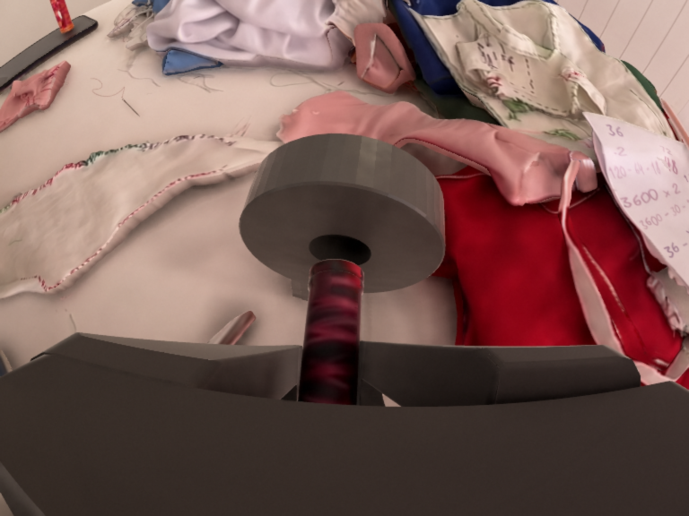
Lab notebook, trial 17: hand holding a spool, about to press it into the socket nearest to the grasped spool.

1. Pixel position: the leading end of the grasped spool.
(337, 271)
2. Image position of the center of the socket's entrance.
(339, 251)
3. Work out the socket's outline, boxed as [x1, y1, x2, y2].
[308, 234, 371, 266]
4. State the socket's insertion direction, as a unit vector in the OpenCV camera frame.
[0.13, -0.87, 0.48]
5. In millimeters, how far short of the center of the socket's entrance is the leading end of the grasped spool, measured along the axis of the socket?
6 mm
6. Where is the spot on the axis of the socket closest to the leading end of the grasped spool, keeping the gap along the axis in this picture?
(337, 268)
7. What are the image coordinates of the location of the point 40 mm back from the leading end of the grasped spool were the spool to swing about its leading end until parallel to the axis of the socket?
(318, 394)
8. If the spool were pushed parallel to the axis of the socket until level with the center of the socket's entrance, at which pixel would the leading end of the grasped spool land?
(339, 254)
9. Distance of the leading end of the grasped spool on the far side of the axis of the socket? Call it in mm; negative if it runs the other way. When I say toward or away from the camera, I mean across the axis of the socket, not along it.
+2
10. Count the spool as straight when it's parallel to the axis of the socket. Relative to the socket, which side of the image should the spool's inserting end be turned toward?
Right
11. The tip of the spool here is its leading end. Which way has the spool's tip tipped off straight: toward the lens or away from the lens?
Away from the lens, by 3°.
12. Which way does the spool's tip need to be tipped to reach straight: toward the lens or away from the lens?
Toward the lens, by 3°.
